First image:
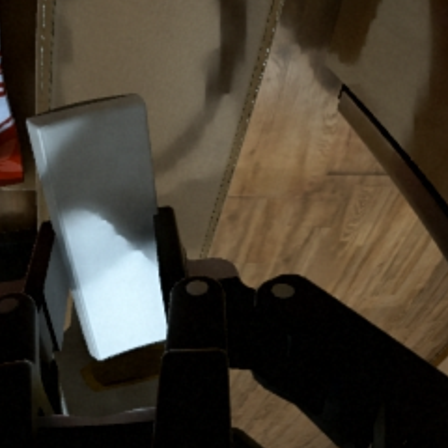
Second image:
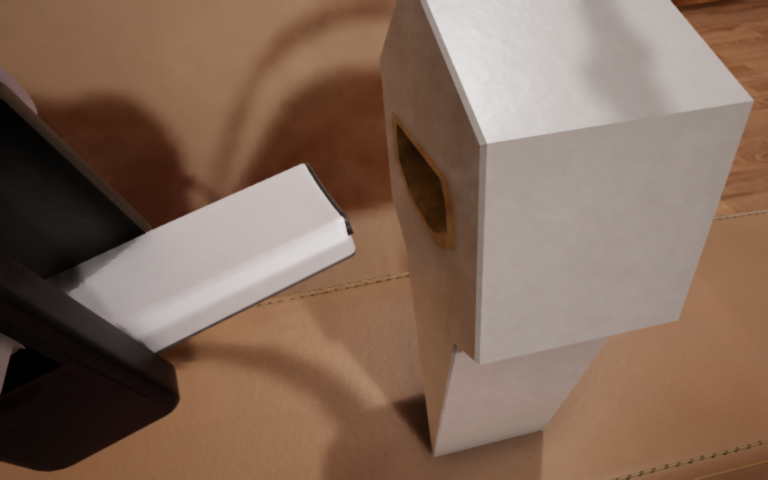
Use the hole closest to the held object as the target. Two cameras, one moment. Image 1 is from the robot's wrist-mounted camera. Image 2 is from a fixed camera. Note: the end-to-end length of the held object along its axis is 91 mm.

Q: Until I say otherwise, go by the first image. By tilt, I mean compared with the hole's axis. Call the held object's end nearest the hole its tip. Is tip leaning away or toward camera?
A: toward

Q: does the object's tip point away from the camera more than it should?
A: no

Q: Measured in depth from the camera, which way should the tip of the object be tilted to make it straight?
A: Away from the camera

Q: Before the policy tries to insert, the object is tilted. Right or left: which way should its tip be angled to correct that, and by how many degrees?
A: Left, 15 degrees

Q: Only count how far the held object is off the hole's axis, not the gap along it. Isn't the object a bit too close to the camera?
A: Yes

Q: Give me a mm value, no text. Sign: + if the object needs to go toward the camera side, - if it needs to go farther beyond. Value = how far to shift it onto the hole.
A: -2

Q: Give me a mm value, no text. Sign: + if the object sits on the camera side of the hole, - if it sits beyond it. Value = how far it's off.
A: 2

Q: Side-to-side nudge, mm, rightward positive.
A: 3 mm
